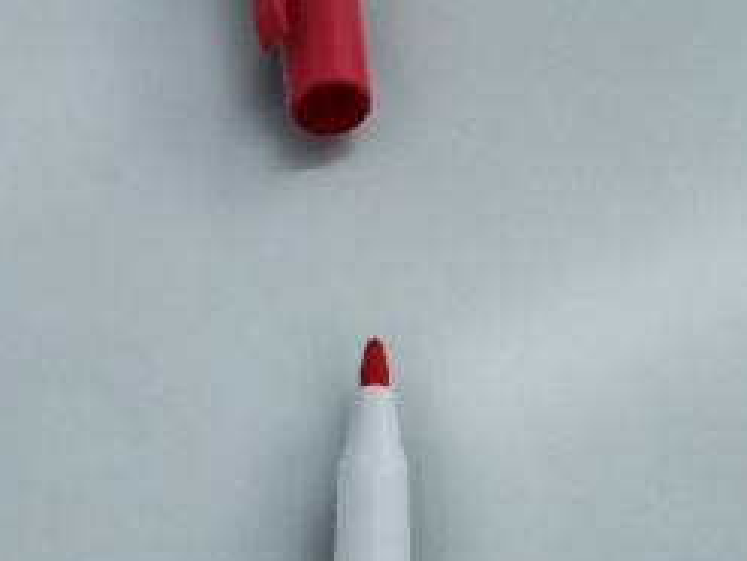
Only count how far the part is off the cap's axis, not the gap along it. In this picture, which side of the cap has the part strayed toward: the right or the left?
It has strayed toward the right.

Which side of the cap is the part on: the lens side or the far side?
the lens side

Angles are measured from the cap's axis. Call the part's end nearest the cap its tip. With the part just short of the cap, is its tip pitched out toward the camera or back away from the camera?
Back away from the camera

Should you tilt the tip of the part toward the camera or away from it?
toward

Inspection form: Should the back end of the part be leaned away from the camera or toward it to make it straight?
The back end should be leaned 4° away from the camera.

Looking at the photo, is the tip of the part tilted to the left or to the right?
To the right.

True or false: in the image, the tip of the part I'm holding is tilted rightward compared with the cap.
True
